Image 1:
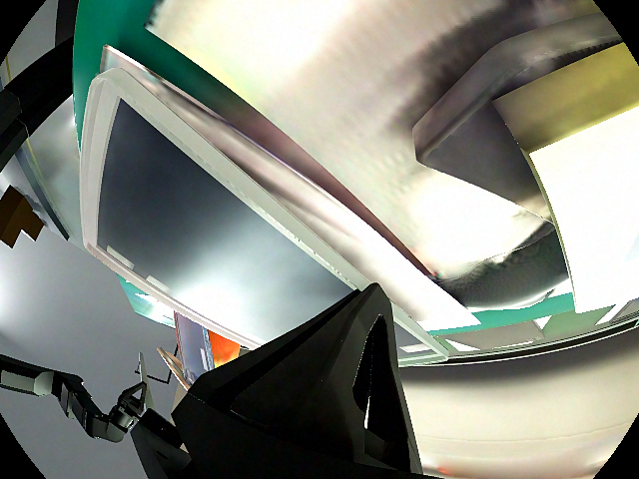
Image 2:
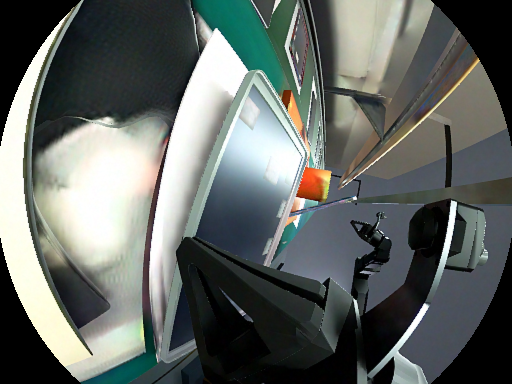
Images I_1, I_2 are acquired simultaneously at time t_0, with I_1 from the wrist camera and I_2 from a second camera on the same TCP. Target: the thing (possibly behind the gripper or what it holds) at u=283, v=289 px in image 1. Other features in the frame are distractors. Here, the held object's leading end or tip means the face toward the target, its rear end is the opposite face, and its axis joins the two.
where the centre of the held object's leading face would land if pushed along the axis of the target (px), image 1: (267, 277)
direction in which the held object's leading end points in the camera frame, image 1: [0.17, -0.75, 0.63]
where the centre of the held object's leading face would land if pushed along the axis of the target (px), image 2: (225, 235)
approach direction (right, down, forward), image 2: [-0.91, -0.20, 0.37]
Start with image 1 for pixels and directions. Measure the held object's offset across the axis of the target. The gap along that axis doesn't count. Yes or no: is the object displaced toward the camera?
Yes
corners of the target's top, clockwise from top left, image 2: (214, 25), (282, 125), (246, 290), (158, 365)
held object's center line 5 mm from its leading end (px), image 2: (249, 244)
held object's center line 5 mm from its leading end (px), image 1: (257, 315)
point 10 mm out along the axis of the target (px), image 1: (280, 302)
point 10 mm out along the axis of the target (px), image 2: (241, 219)
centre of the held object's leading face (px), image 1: (259, 308)
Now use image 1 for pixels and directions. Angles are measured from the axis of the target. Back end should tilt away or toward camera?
away
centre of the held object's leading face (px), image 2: (245, 242)
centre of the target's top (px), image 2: (233, 217)
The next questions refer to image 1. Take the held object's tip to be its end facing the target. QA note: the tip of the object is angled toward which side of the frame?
Right
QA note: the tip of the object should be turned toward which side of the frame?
Left
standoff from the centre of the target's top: 22.4 mm
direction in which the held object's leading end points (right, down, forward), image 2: [-0.83, -0.29, 0.47]
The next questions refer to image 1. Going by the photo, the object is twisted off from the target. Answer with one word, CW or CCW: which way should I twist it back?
CCW
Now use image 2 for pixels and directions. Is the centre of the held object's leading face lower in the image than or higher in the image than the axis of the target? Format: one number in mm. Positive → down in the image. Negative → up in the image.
21.2
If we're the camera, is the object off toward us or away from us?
toward us
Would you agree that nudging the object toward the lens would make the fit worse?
Yes
